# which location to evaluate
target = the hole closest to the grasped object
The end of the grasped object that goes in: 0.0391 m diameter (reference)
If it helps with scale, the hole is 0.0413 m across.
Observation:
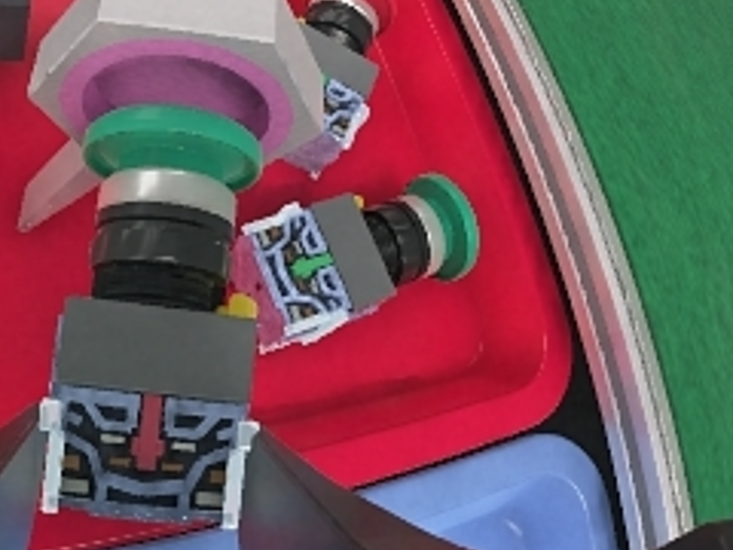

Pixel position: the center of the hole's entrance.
(175, 114)

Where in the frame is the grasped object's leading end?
(174, 134)

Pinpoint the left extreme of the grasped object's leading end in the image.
(95, 125)

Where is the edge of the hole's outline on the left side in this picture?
(81, 103)

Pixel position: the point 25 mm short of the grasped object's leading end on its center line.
(162, 243)

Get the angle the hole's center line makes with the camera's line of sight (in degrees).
56

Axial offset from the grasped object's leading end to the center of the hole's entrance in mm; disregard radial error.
3 mm

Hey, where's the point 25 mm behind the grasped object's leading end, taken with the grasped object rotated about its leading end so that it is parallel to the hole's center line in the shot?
(162, 237)

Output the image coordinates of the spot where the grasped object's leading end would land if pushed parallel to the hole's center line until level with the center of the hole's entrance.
(176, 122)

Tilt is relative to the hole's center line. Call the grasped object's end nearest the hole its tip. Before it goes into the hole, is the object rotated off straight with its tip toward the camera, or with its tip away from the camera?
It's rotated with its tip toward the camera.

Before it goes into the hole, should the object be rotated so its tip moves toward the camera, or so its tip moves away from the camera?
It should be rotated so its tip moves away from the camera.

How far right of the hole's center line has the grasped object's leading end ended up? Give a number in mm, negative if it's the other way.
0

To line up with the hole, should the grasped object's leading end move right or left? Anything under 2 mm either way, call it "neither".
neither

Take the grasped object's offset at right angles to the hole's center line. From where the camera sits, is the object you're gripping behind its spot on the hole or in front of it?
Behind
